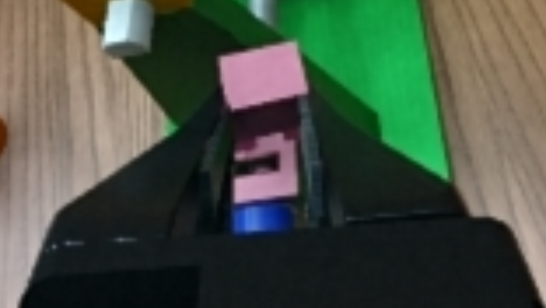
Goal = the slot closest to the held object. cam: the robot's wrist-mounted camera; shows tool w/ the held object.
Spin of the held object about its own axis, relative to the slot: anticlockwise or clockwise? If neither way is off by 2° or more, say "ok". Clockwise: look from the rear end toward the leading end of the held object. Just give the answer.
anticlockwise

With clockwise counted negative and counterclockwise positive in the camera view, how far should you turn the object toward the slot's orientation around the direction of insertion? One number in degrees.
-11°

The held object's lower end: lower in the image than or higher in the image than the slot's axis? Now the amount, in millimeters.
1.5 mm higher

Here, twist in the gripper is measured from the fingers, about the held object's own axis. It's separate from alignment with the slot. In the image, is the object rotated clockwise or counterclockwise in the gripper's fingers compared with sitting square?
counterclockwise

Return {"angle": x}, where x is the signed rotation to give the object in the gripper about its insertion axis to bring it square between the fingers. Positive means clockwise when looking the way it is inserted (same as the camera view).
{"angle": 9}

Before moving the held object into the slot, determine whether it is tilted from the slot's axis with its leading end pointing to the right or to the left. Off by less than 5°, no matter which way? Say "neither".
left

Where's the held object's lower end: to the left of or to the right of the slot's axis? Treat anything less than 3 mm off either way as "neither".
right
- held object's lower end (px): (269, 140)
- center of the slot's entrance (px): (247, 166)
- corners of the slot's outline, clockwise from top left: (217, 162), (278, 151), (279, 170), (216, 180)
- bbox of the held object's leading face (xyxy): [236, 126, 303, 155]
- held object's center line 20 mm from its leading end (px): (267, 114)
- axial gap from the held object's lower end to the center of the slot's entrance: 15.5 mm
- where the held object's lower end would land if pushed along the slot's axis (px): (287, 156)
